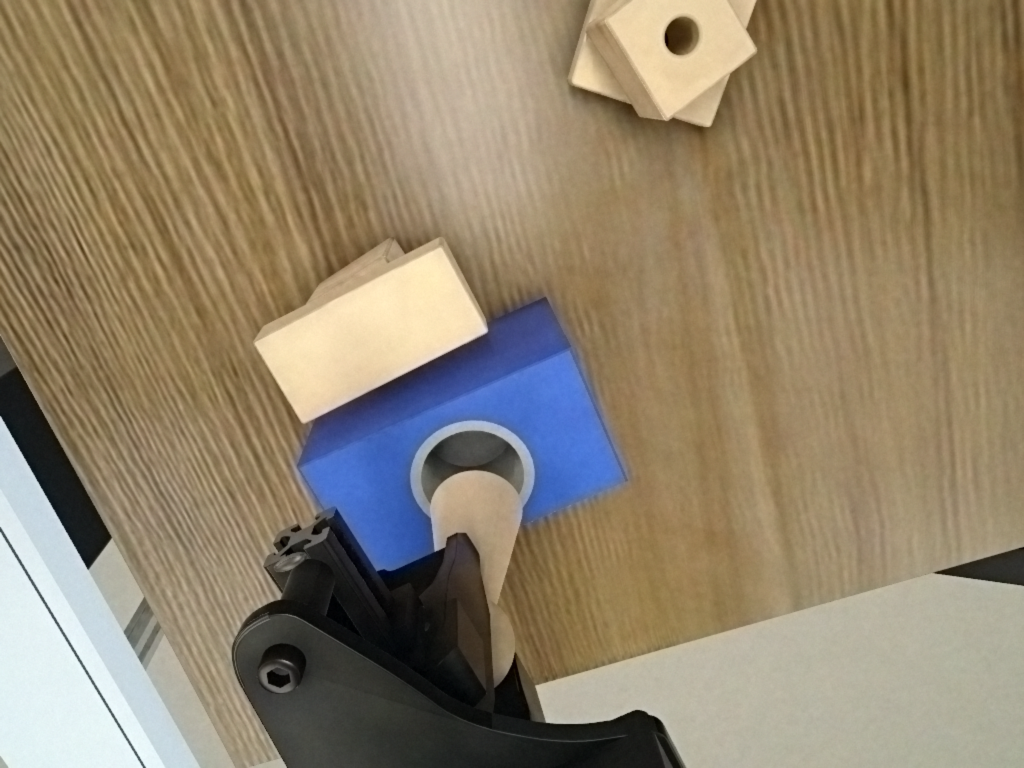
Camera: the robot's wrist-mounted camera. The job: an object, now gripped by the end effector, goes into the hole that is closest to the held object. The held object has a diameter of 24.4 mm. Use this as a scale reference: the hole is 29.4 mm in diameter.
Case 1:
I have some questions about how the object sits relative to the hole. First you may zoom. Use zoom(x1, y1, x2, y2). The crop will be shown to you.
zoom(380, 410, 560, 590)
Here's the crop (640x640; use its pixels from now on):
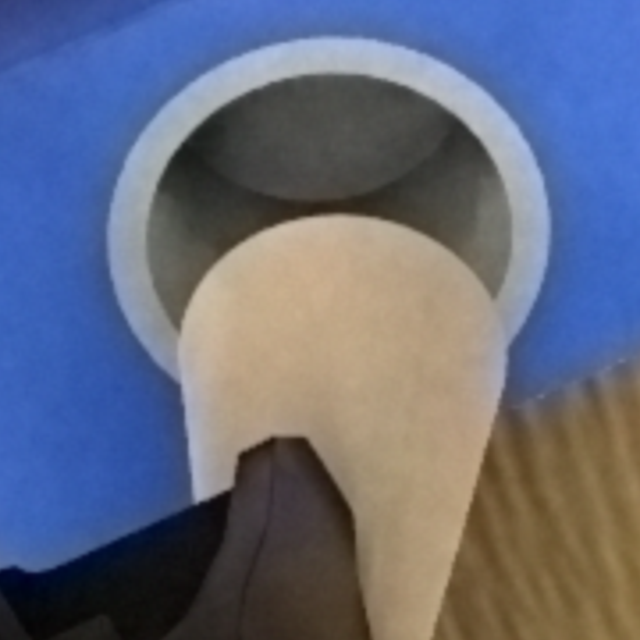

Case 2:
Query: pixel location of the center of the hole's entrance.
[330, 240]

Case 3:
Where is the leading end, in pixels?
[343, 352]

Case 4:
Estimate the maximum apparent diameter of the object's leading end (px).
327 px

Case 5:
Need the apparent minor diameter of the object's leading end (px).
274 px

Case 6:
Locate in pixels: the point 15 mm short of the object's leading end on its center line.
[333, 473]

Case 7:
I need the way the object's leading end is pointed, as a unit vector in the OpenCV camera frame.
[0.00, -0.41, 0.91]

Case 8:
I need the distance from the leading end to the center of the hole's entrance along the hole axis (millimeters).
17.4 mm

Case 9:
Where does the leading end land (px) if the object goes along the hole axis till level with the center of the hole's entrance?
[334, 243]

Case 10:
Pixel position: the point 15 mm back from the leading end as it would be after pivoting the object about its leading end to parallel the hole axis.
[352, 461]

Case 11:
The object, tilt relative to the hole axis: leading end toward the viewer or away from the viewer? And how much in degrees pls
Toward, 3°

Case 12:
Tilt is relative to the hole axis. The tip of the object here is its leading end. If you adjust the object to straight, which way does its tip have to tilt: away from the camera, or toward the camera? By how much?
Away from the camera, 3 degrees

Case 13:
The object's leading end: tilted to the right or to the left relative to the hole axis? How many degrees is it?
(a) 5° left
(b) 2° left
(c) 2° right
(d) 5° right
d

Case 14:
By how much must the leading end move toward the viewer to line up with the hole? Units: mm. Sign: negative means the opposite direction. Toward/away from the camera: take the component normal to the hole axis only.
0.4
